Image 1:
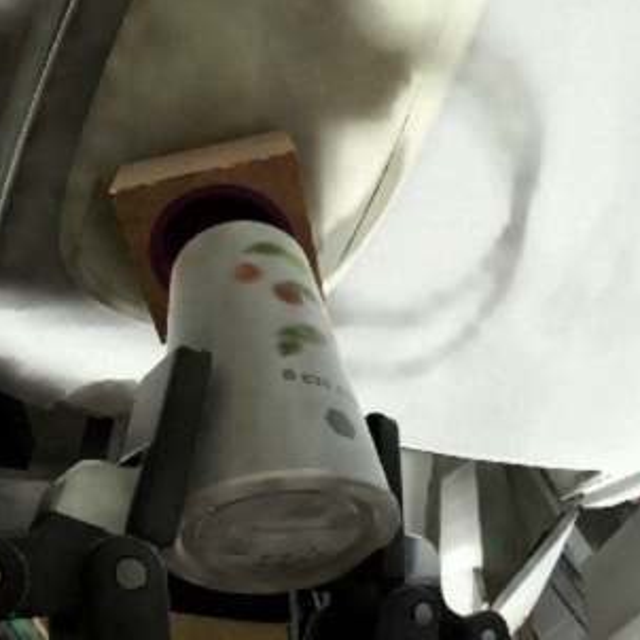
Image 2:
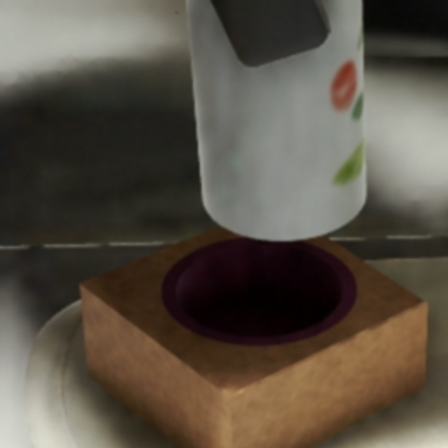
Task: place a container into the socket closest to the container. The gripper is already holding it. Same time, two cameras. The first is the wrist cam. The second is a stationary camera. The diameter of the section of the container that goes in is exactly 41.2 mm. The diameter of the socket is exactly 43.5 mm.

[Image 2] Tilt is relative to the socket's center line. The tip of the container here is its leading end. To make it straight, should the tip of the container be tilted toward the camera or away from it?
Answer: The tip should be tilted 2° toward the camera.
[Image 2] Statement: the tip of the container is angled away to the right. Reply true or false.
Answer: true
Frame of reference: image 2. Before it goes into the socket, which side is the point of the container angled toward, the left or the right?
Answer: It's angled toward the right.
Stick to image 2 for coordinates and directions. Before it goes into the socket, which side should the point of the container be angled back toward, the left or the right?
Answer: It should be angled back toward the left.
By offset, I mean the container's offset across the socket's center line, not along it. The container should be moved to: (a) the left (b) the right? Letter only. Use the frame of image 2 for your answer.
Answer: a
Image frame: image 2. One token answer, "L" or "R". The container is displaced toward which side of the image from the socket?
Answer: R
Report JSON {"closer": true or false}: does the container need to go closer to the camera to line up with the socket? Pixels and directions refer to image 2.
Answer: {"closer": false}
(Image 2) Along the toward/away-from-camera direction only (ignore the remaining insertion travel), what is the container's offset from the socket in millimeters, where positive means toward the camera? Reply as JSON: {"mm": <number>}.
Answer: {"mm": 2.4}
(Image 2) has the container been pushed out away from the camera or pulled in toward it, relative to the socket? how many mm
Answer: pulled in toward the camera, 2.4 mm
